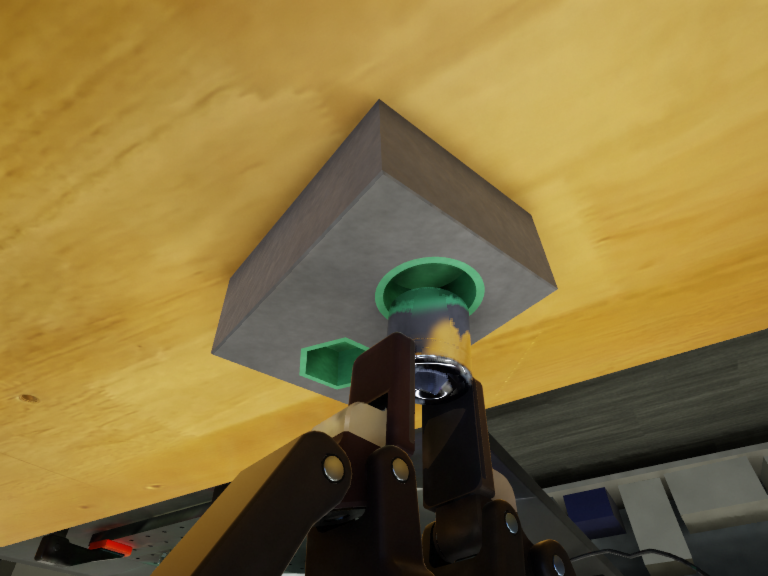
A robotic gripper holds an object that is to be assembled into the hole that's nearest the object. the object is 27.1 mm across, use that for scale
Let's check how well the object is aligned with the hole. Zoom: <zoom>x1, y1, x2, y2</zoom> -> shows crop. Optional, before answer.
<zoom>310, 200, 510, 400</zoom>
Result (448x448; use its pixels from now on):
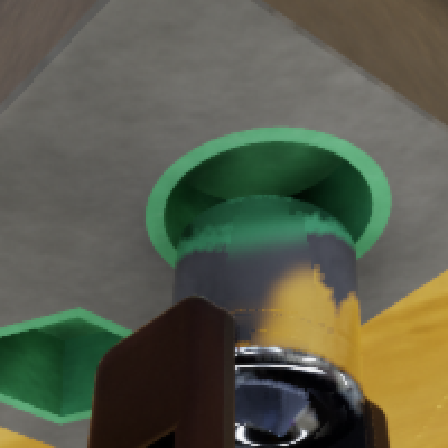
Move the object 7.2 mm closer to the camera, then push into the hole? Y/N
No. Swing the object's back end 6° right, pivoting on its leading end. Then make that move, and push it straight in.
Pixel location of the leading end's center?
(265, 254)
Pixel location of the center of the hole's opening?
(267, 215)
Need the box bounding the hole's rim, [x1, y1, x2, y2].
[164, 141, 372, 280]
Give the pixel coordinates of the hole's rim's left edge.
(164, 227)
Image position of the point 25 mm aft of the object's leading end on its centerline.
(262, 394)
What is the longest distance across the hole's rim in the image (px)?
210 px
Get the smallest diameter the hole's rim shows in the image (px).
138 px
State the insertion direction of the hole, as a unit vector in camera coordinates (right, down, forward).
[-0.03, -0.73, 0.68]
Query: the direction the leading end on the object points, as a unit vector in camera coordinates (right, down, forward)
[0.08, -0.73, 0.68]
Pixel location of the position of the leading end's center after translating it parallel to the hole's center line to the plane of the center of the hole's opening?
(264, 247)
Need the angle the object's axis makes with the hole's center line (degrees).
6°
